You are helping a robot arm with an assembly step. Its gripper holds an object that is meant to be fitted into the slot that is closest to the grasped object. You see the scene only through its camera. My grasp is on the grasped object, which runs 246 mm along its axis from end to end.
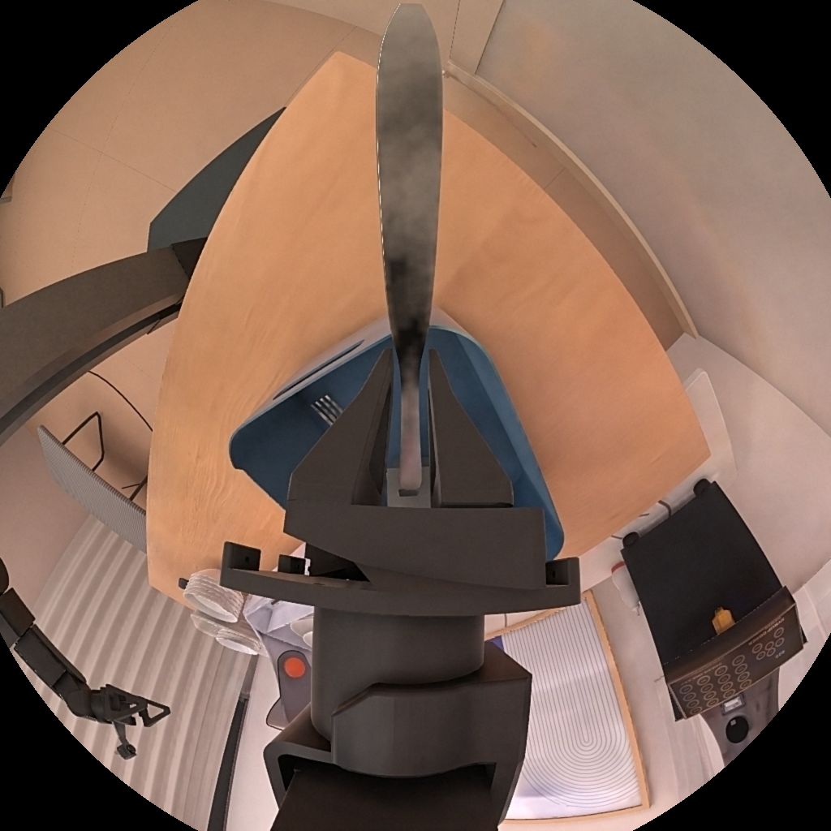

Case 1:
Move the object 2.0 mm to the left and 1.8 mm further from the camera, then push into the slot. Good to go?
Not yet. Swing the object's rear end 10 deg nearer to the camera, pivoting on its leading end. Then make that move, and slide it straight in.

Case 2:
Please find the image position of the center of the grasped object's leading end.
(410, 488)

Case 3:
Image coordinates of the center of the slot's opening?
(408, 492)

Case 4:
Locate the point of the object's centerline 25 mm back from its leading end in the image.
(410, 470)

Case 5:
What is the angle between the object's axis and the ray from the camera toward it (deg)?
26

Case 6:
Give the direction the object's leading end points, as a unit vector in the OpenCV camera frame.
[-0.01, 0.63, 0.78]

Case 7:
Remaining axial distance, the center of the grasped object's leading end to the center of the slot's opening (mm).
Unclear at this size: about 9 to 34 mm. A closer look would settle it.

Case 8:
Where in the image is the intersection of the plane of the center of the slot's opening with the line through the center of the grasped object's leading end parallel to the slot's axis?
(411, 494)

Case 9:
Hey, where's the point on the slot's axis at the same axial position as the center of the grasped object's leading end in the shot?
(407, 485)

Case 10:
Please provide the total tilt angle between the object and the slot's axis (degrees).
10
